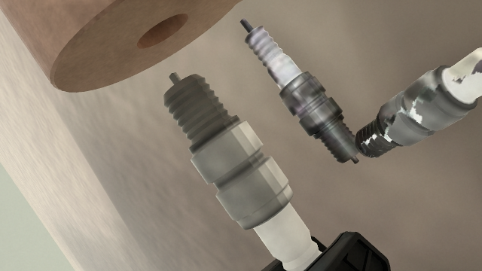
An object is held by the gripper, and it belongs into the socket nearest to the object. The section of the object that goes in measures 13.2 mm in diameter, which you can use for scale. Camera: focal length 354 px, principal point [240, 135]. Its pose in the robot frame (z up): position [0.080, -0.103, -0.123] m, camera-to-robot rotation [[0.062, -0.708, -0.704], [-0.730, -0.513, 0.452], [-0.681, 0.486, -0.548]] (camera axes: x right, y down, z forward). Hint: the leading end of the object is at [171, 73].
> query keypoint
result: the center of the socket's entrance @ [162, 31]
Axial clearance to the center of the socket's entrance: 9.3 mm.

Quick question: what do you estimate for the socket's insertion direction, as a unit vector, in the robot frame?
[0.61, 0.79, 0.00]
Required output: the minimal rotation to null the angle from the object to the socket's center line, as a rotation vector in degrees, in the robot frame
[0, 0, -5]
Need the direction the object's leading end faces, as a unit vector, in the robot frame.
[0.54, 0.84, -0.01]
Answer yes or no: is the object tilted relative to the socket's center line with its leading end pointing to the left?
yes
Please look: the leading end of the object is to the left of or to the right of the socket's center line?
left
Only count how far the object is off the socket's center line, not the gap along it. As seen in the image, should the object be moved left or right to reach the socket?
Right
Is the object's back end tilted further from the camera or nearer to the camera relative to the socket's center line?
nearer
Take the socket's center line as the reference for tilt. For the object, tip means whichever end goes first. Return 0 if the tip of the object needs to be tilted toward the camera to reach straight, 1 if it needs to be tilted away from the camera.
0
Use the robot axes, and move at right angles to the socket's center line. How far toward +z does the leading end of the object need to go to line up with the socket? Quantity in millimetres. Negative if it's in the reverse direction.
-1.4
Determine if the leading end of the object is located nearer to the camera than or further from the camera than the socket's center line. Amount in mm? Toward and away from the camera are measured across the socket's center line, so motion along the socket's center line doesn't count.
4.2 mm further
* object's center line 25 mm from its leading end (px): [225, 149]
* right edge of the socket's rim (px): [188, 15]
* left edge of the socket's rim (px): [137, 47]
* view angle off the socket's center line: 74 degrees
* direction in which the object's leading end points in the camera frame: [-0.58, -0.82, 0.00]
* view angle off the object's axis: 75 degrees
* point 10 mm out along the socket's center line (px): [184, 65]
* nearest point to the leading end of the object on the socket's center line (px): [182, 62]
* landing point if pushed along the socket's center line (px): [152, 43]
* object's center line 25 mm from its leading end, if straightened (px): [221, 150]
